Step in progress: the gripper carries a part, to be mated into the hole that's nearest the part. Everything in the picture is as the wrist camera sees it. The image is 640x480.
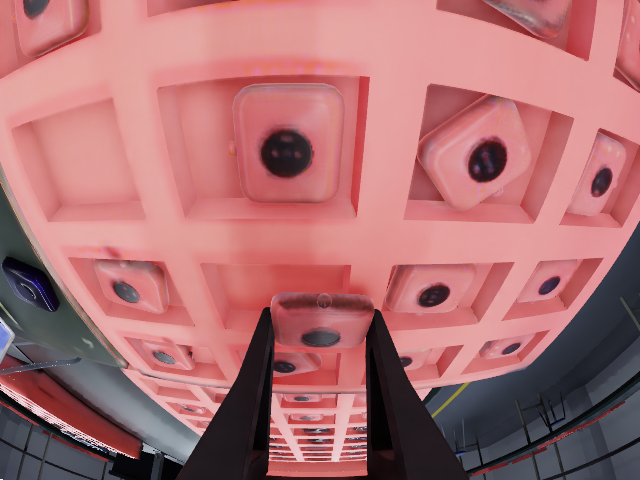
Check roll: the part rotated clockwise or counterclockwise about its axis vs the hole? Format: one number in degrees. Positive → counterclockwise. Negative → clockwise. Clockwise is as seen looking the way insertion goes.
-3

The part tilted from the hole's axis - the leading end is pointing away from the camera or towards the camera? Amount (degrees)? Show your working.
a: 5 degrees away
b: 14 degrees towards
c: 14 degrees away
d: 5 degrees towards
Leading end at (321, 314)
10 mm back along its center line: (321, 335)
If it were straight, that would be at (321, 334)
The difference has a component of 1.0 px away from the camera
At about 1.3 px/mm, that's 1.0 / 1.3 = 0.8 mm
Its rear end leans asin(0.8 / 10) = 5° that way, so its leading end points towards the camera
Final answer: d

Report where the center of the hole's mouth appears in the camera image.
(278, 302)

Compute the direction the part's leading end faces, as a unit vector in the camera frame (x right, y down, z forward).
[0.00, -0.70, 0.72]

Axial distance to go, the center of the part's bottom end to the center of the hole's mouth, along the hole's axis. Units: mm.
6.7 mm

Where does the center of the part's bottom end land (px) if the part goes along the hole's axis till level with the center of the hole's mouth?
(320, 302)

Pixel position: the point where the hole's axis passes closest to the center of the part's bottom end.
(277, 314)
